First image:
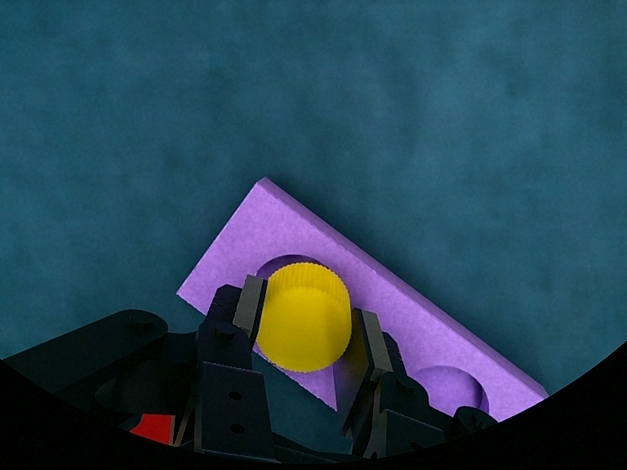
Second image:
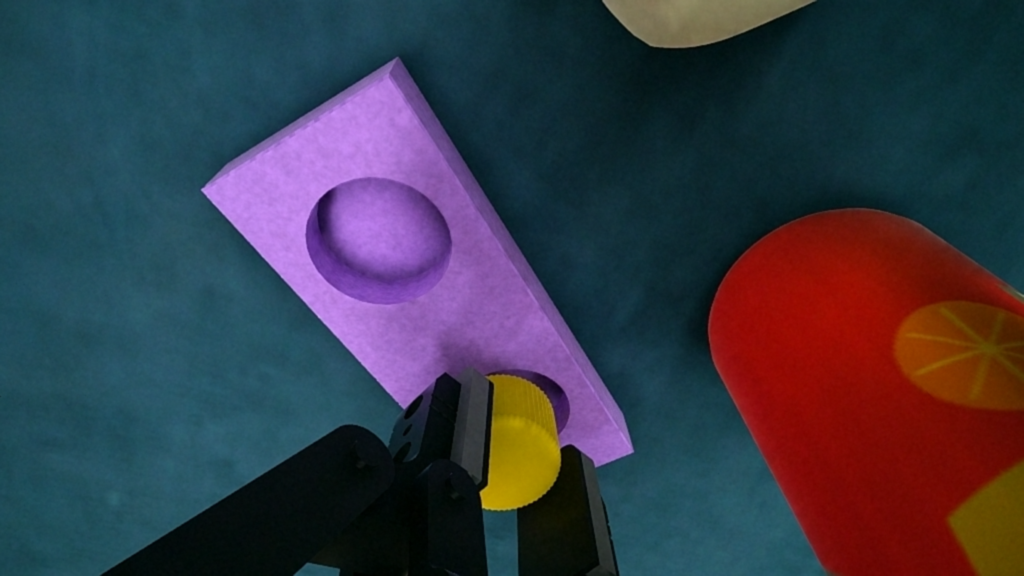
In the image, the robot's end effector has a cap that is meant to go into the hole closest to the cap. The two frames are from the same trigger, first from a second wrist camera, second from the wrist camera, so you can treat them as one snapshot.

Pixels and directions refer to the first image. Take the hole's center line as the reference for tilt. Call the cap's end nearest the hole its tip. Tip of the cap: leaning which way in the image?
Left

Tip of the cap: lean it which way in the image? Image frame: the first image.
Right

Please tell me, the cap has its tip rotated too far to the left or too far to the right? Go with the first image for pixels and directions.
Too far to the left.

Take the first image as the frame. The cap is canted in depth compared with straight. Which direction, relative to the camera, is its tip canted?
Toward the camera

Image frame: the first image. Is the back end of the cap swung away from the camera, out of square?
Yes

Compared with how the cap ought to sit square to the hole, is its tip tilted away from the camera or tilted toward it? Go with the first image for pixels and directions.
Toward it

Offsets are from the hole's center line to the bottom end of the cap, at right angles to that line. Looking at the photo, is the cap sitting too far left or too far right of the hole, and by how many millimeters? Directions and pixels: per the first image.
Too far right, 3.2 mm

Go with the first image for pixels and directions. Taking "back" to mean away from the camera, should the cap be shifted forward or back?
back

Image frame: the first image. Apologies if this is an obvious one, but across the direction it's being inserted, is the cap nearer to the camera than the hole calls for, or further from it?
nearer

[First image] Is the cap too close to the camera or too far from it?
Too close
